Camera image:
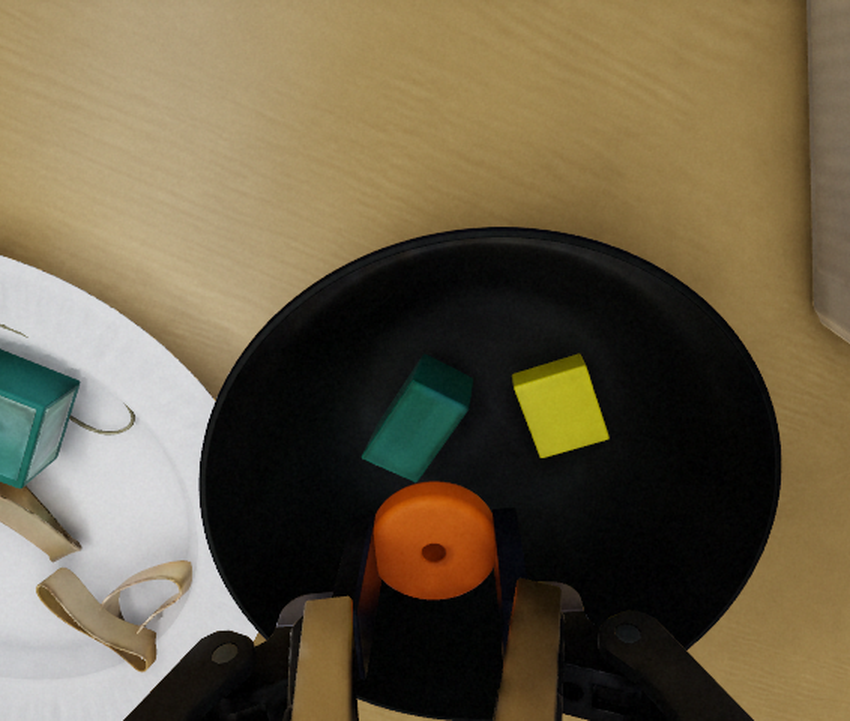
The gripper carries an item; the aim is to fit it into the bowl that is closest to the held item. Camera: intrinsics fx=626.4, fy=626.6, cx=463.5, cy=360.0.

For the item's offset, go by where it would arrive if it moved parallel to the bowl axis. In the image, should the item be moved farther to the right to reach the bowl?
Yes
